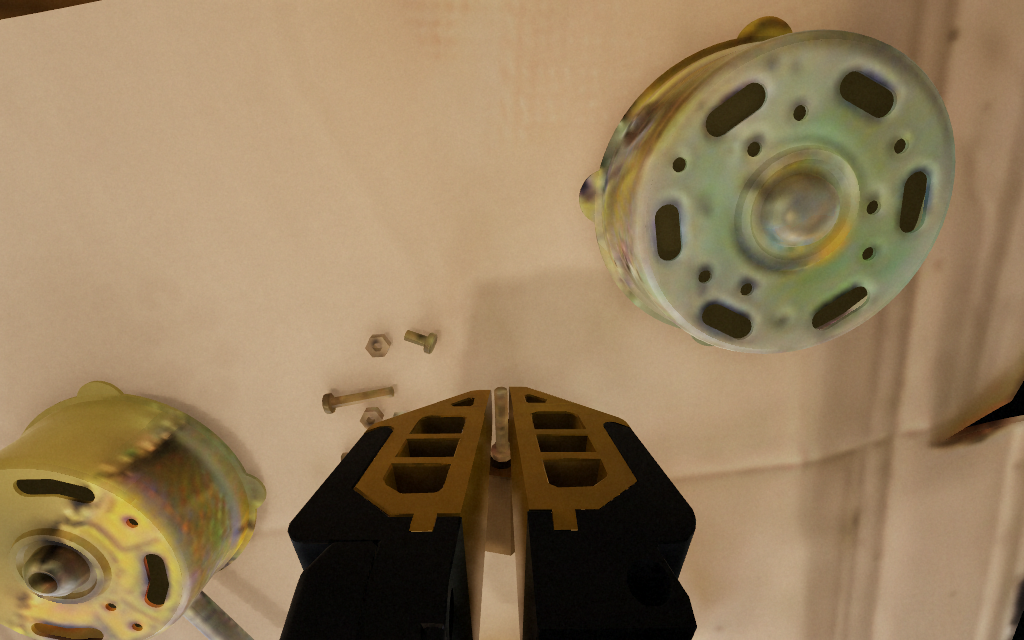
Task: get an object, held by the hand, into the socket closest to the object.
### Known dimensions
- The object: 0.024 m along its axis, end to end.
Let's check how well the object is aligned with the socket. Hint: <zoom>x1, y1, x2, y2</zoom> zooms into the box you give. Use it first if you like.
<zoom>430, 350, 560, 480</zoom>
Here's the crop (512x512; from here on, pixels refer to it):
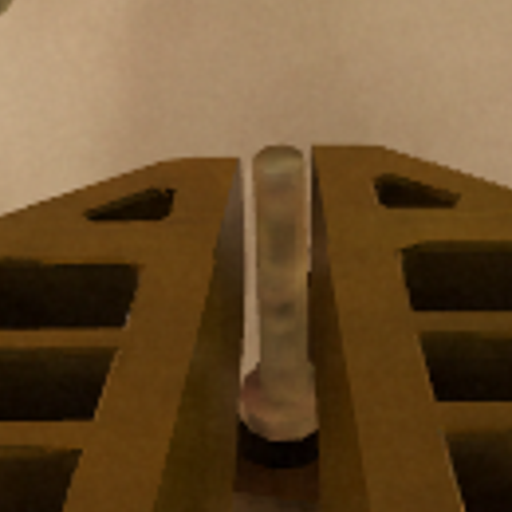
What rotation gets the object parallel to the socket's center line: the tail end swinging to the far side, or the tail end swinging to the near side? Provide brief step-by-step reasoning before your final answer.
If it were straight, the object would be seen about 55° from end-on
It's seen about 47° from end-on
Its tail end leans 55 - 47 = 8° to the near side, so its leading end points to the far side
Answer: far side
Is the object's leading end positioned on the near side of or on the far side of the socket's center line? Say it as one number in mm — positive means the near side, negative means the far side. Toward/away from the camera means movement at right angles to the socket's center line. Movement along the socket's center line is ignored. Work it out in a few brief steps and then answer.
Leading end at (284, 410), socket at (284, 437)
Gap along the axis ≈ 2.0 mm
Pushed straight in, it lands at (285, 432)
Its miss has a component of 5.1 px to the far side
Scale that way ≈ 8.02 px/mm
Offset = 5.1 / 8.02 = 0.6 mm
Answer: -0.6
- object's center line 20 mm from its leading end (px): (280, 195)
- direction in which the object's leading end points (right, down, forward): [0.01, 0.89, 0.45]
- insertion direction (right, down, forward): [0.00, 0.95, 0.33]
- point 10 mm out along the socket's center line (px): (282, 323)
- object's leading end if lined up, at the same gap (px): (283, 415)
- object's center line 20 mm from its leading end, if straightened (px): (281, 175)
